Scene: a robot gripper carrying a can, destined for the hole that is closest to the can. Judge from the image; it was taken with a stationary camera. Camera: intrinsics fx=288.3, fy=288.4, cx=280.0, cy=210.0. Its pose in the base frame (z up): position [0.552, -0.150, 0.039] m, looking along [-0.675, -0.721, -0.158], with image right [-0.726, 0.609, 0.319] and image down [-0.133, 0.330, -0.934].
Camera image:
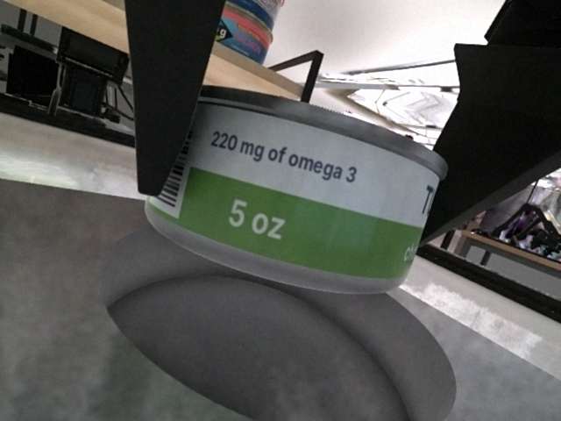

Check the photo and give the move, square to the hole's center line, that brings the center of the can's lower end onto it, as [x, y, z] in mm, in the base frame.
[10.5, 18.8, 0.0]

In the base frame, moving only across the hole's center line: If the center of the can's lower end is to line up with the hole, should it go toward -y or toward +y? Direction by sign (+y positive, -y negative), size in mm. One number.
19

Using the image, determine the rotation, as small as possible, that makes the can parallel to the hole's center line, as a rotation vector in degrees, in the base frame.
[-5, 0, 0]

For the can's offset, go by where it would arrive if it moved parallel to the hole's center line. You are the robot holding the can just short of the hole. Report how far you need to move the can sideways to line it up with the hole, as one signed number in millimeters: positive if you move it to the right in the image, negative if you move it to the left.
+6 mm

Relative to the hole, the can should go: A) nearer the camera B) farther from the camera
A

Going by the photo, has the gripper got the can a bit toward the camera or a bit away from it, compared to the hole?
A bit away from the camera, 21 mm.

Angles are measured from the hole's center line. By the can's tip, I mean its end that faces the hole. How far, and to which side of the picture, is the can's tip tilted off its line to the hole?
4° to the right

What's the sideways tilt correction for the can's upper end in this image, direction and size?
Right, 4°

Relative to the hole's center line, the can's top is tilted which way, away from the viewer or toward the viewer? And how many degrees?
3° away

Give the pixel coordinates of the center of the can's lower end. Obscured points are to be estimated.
(275, 242)

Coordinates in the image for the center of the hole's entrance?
(282, 284)

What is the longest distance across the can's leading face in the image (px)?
260

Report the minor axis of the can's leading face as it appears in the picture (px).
59

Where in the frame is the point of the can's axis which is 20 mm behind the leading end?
(290, 184)

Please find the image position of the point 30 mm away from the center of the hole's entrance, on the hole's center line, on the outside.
(320, 177)

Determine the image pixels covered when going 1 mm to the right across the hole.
3.7

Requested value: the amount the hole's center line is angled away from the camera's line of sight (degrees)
68

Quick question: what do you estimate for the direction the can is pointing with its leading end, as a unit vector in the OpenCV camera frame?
[-0.26, 0.96, 0.10]

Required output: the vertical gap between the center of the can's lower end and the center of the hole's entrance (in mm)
5

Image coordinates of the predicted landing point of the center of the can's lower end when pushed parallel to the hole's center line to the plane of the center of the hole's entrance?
(270, 254)

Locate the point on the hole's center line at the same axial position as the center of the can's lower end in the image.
(287, 268)
